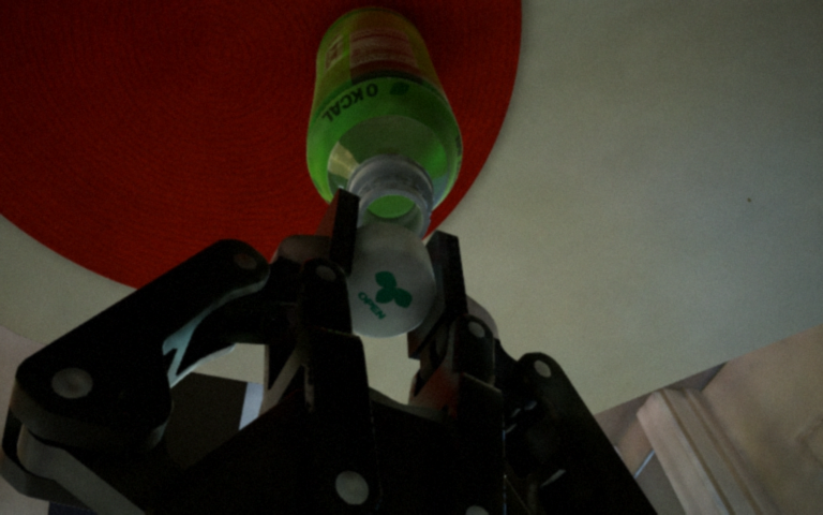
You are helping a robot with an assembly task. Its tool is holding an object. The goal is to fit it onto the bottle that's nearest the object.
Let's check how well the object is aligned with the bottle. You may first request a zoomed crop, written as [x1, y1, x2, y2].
[270, 130, 480, 340]
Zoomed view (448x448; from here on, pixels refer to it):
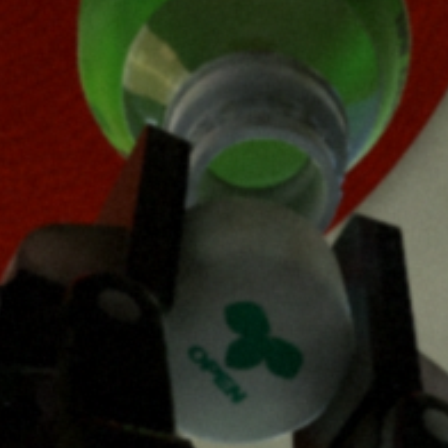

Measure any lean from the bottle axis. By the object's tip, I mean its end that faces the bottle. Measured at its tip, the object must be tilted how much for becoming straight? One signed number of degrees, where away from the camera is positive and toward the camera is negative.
-3.0°

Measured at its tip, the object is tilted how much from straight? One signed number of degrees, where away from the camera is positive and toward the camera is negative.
+3.0°

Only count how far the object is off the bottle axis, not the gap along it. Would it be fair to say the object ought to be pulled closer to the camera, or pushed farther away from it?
pushed

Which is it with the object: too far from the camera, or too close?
Too close to the camera, 4.0 mm.

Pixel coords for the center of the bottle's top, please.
(262, 196)

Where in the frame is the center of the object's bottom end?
(234, 290)

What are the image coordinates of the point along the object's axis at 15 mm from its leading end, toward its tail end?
(241, 346)

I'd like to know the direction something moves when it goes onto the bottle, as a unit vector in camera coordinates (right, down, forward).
[-0.09, -0.53, 0.85]

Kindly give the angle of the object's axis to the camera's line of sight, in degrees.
29.6 deg

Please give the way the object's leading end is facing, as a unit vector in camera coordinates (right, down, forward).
[-0.10, -0.48, 0.87]

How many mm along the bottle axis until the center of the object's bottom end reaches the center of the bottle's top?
33.5 mm

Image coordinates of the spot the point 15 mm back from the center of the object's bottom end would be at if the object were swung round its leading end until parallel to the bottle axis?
(239, 351)
